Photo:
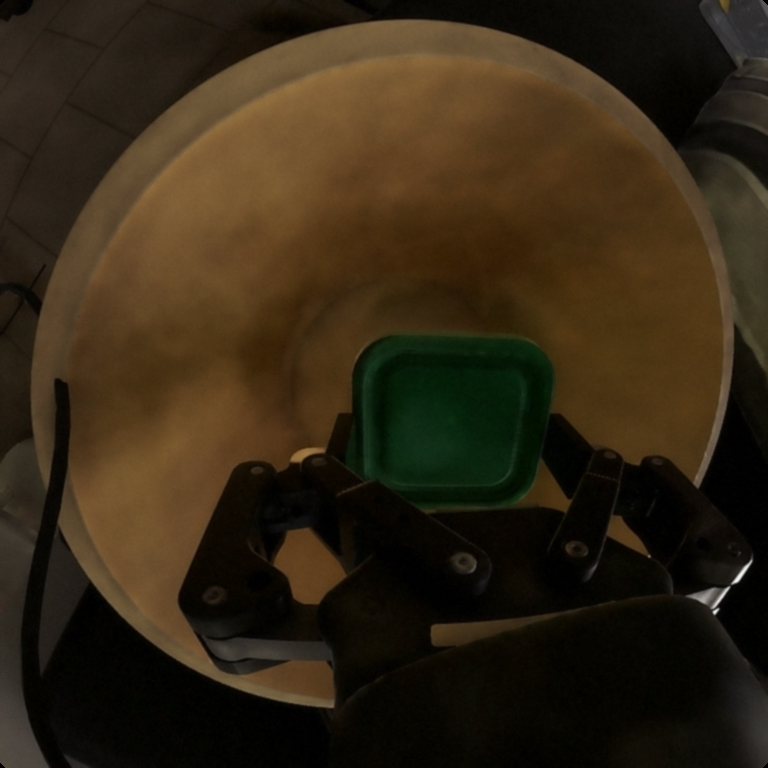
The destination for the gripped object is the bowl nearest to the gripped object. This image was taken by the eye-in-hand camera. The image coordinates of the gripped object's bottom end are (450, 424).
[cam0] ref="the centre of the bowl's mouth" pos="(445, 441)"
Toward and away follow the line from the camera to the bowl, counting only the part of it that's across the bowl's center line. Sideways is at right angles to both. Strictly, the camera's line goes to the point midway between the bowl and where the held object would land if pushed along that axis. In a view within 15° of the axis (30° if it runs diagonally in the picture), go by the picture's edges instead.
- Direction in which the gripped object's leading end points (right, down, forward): [0.06, -0.33, 0.94]
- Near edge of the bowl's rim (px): (273, 230)
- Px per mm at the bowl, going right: 2.1
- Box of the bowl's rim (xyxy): [187, 176, 631, 607]
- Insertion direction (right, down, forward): [-0.17, -0.29, 0.94]
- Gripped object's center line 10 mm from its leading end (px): (453, 434)
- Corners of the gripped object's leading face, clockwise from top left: (352, 328), (554, 336), (525, 498), (356, 497)
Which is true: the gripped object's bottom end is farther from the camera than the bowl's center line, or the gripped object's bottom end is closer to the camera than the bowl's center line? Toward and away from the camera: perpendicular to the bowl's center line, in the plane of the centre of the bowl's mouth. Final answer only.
Closer
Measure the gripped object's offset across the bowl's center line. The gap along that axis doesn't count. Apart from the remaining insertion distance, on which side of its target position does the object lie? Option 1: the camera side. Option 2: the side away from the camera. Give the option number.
1
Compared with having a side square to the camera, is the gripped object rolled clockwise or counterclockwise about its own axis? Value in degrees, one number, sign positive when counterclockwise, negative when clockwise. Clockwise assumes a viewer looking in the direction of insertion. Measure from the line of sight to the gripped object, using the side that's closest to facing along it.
-17
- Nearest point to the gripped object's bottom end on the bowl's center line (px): (453, 451)
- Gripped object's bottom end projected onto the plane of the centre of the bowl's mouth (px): (442, 415)
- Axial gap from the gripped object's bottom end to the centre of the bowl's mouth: 11 mm
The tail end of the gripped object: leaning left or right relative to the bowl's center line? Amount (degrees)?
12° left
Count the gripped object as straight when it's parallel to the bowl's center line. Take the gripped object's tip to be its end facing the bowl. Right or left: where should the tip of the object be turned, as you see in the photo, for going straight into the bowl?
left
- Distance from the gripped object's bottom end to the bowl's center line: 14 mm
